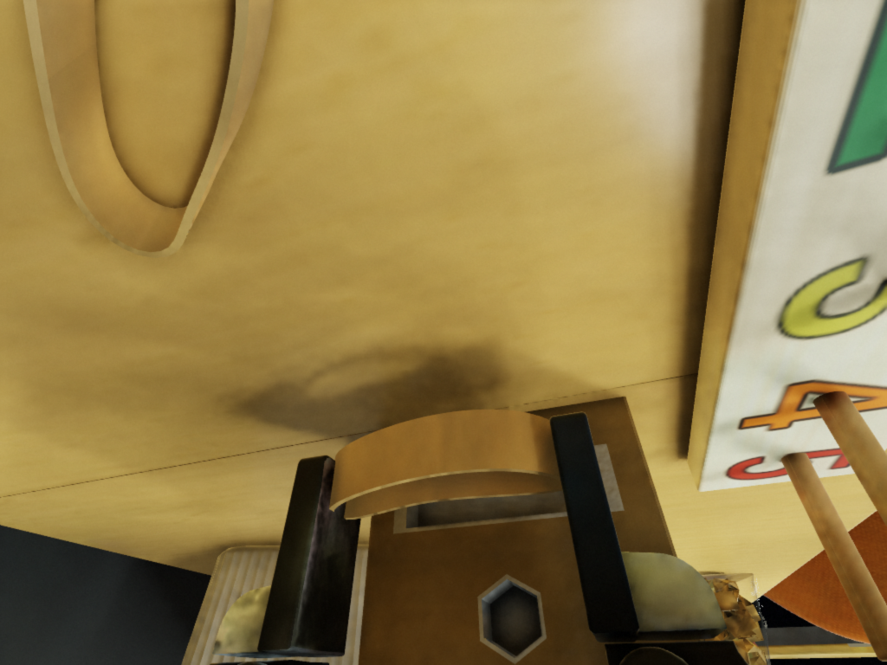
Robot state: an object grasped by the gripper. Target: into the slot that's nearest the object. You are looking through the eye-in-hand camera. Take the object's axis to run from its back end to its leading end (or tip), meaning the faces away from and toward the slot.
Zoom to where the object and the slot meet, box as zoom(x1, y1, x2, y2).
zoom(280, 285, 660, 665)
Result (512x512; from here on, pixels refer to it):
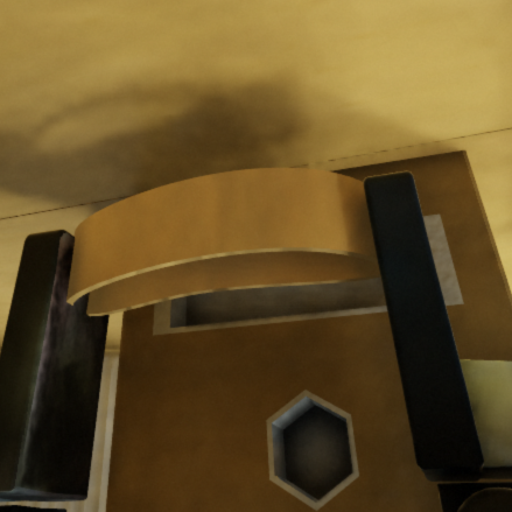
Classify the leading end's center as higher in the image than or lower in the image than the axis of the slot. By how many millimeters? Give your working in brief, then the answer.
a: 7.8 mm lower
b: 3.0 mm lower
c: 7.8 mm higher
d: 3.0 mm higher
Leading end at [227, 261], slot at [294, 275]
Gap along the axis ≈ 33.2 mm
Pushed straight in, it lands at [271, 314]
Its miss has a component of 36.8 px toward the bottom of the picture
Scale that way ≈ 4.69 px/mm
Offset = 36.8 / 4.69 = 7.8 mm
=> a
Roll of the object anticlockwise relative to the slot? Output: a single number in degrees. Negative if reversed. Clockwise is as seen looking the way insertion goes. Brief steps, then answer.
Across its leading end, its midline runs from [90, 282] to [380, 238]
Matched to the slot, that would run from [90, 279] to [380, 241]
So it's rolled about 1° anticlockwise
=> 1
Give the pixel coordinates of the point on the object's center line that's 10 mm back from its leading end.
[208, 240]
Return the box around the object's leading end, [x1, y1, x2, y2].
[86, 202, 388, 318]
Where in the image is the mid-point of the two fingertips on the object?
[221, 211]
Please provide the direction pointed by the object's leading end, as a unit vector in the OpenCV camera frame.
[0.30, 0.60, 0.74]
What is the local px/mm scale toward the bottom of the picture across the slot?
4.5
